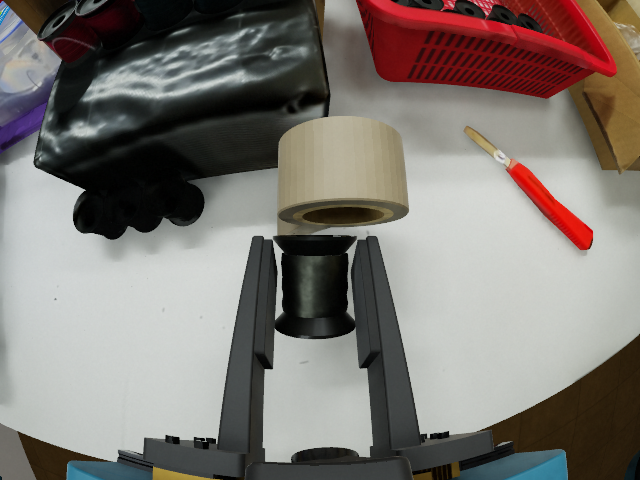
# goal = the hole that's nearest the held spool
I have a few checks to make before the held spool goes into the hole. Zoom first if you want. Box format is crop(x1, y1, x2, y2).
crop(210, 170, 480, 440)
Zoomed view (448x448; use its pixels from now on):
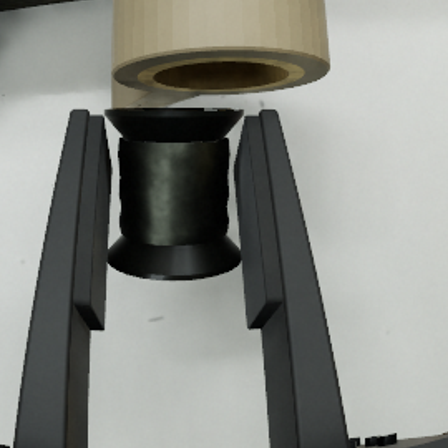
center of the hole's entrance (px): x=221, y=77
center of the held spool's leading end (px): x=173, y=109
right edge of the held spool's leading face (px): x=243, y=109
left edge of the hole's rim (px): x=153, y=79
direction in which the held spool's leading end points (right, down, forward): [0.00, -1.00, -0.03]
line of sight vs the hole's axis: 78°
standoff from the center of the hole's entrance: 7.8 mm
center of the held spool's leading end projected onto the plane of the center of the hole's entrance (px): x=173, y=74

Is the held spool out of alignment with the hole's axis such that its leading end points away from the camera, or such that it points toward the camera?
toward

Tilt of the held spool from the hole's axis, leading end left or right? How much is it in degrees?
right, 1°

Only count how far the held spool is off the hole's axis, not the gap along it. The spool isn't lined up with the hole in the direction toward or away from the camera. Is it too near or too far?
Too near
